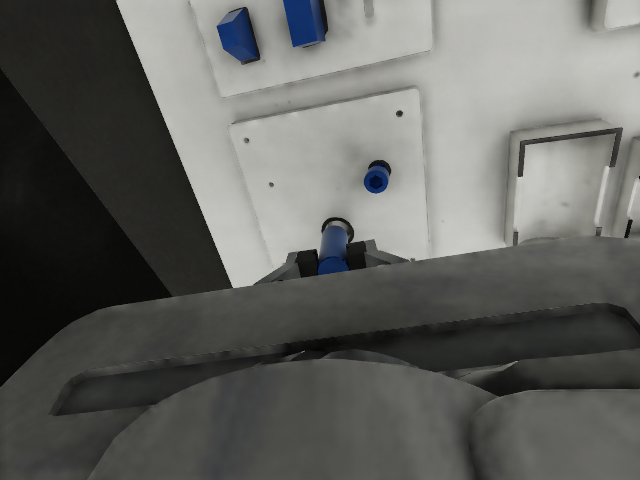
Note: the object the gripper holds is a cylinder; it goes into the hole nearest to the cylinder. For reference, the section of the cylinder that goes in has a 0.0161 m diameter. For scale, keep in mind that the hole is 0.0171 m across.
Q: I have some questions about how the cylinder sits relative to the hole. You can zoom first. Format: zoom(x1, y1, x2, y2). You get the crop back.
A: zoom(250, 200, 390, 340)
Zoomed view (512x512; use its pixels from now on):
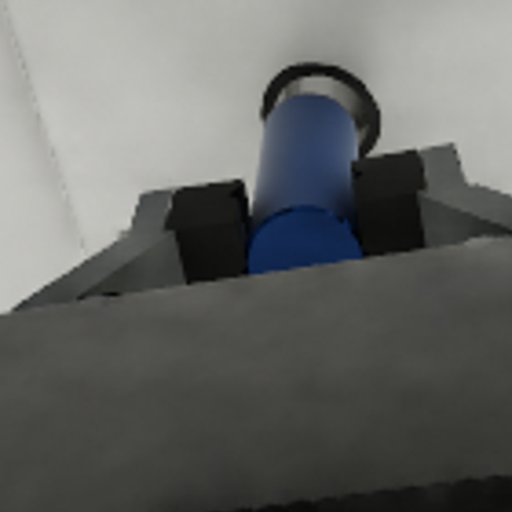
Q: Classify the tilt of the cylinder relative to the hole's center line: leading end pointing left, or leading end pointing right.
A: left
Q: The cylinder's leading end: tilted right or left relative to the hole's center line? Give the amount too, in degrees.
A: left, 7°
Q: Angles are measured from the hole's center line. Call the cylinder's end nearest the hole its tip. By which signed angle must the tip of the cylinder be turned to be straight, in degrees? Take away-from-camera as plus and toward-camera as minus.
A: -15°
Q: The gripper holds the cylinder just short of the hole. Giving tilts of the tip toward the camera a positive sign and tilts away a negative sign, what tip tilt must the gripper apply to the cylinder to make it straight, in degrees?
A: +15°
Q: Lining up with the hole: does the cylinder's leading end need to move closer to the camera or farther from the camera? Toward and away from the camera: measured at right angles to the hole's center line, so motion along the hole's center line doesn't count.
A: farther
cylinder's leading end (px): [309, 137]
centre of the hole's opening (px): [320, 118]
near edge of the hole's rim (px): [337, 79]
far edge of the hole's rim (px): [304, 155]
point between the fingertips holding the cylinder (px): [306, 210]
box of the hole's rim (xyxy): [274, 75, 368, 159]
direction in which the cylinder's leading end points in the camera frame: [0.06, -0.33, 0.94]
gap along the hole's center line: 10.6 mm
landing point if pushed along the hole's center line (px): [322, 107]
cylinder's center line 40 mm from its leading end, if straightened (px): [250, 274]
